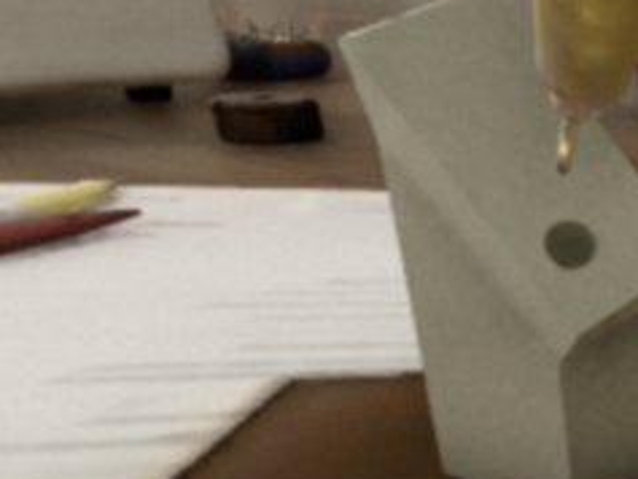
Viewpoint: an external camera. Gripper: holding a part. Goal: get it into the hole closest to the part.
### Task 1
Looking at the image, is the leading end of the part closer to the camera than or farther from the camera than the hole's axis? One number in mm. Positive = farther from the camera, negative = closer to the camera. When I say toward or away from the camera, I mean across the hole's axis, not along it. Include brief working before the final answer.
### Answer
Leading end at [563, 170], hole at [570, 244]
Gap along the axis ≈ 8.8 mm
Pushed straight in, it lands at [557, 198]
Its miss has a component of 41.1 px farther from the camera
Scale that way ≈ 8.36 px/mm
Offset = 41.1 / 8.36 = 4.9 mm
Answer: 4.9
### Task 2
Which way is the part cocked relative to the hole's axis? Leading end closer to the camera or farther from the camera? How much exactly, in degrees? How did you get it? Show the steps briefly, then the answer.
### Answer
Leading end at [563, 170]
30 mm back along its center line: [597, 12]
If it were straight, that would be at [598, 4]
The difference has a component of 7.5 px closer to the camera
At about 13.37 px/mm, that's 7.5 / 13.37 = 0.6 mm
Its tail end leans asin(0.6 / 30) = 1° that way, so its leading end points farther from the camera
Answer: Farther, 1°
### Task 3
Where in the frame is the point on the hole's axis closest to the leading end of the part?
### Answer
[578, 221]
